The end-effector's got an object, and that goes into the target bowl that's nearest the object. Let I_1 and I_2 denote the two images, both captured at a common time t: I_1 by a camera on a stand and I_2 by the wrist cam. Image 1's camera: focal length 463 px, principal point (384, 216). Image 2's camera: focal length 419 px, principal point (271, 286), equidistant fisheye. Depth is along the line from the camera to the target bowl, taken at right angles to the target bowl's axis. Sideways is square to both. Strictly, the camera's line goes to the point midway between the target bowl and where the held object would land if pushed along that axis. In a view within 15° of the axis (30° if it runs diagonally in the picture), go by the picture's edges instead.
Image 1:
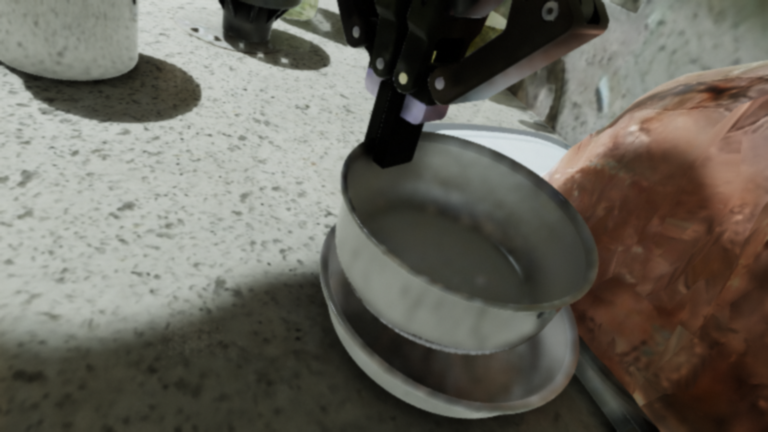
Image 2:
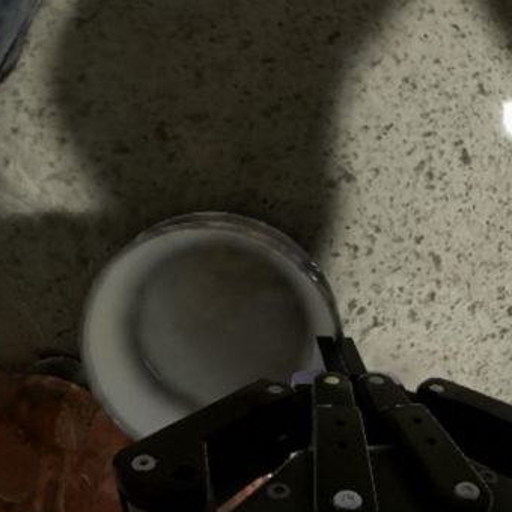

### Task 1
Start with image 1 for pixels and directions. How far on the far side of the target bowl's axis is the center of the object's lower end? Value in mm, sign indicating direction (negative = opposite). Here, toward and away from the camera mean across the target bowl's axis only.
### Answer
-8.6

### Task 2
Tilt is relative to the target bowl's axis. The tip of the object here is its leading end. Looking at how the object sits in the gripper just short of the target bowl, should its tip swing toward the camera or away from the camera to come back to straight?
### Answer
Its tip should swing 2° toward the camera.

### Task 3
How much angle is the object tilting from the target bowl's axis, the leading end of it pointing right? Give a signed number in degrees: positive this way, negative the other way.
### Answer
1

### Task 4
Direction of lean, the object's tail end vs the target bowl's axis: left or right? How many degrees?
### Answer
1 degree left
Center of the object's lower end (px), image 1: (437, 270)
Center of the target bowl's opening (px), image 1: (453, 282)
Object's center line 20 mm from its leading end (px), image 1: (452, 240)
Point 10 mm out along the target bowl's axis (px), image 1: (461, 268)
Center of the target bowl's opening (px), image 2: (213, 341)
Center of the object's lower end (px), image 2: (220, 327)
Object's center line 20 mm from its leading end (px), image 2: (214, 342)
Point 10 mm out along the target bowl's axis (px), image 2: (209, 349)
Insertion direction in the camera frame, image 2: [0.04, -0.28, 0.96]
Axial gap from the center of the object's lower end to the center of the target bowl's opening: 8.4 mm
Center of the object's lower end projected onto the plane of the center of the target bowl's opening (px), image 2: (223, 321)
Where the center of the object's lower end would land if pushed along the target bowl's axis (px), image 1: (431, 282)

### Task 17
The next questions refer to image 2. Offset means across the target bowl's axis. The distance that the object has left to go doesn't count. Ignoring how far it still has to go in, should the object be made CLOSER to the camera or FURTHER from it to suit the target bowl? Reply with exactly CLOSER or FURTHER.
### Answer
FURTHER

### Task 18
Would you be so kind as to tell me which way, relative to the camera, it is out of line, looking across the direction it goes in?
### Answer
Toward the camera
